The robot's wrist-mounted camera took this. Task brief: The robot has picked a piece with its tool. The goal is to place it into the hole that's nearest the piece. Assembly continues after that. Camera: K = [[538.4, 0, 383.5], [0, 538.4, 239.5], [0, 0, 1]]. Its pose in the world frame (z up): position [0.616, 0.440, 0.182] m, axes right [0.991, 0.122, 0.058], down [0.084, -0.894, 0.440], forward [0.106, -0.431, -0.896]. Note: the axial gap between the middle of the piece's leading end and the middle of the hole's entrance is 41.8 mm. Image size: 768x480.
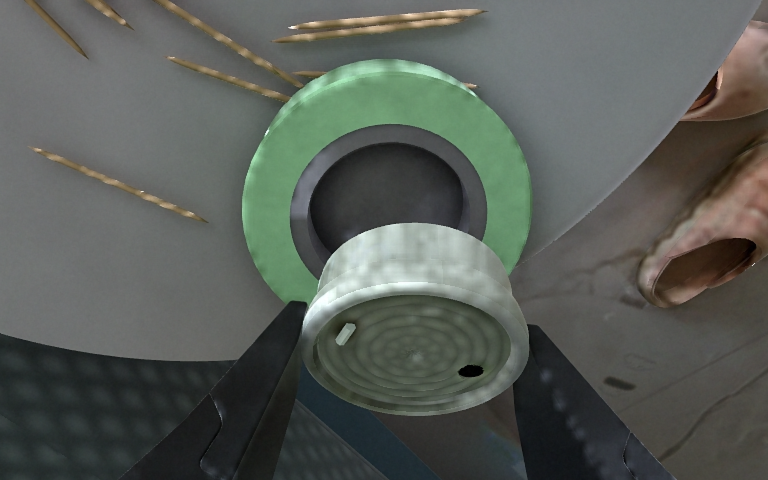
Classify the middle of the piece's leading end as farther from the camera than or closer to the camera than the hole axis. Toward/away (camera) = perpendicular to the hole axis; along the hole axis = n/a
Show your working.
Leading end at x=413, y=292, hole at x=389, y=221
Gap along the axis ≈ 41.8 mm
Pushed straight in, it lands at x=399, y=223
Its miss has a component of 3.2 px farther from the camera
Scale that way ≈ 2.86 px/mm
Offset = 3.2 / 2.86 = 1.1 mm
=> Farther

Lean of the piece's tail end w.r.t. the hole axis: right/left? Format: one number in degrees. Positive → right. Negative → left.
-8

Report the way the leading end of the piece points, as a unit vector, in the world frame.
[0.06, 0.31, -0.95]

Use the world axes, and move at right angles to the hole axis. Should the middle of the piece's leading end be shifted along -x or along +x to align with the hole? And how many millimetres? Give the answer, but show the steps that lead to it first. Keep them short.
Move right ≈ -3.1 mm, along [0.96, 0.29, 0.00]
Move farther from the camera ≈ -1.1 mm, along [0.29, -0.96, 0.00]
x: -3.1 × 0.96 + -1.1 × 0.29 = -3.3 mm
=> 3.3 mm -x

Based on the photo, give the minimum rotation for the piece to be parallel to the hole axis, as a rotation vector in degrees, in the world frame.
[-18, 3, 0]

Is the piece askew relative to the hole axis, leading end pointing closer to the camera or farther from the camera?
Closer

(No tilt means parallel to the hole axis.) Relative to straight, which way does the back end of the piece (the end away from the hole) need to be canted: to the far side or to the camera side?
Camera side

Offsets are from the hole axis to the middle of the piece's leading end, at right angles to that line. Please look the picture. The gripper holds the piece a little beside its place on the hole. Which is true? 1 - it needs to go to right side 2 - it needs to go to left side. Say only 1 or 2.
2

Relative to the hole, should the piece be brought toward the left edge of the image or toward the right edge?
It should be brought toward the left edge.

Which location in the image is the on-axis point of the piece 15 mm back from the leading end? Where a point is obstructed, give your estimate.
x=413, y=342

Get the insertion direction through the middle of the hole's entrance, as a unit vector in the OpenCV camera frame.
[-0.06, -0.44, 0.90]

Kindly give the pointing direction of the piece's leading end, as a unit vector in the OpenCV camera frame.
[0.04, -0.69, 0.72]

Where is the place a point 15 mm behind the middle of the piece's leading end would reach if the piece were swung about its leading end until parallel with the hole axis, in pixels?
x=420, y=327

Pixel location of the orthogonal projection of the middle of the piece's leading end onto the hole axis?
x=400, y=290
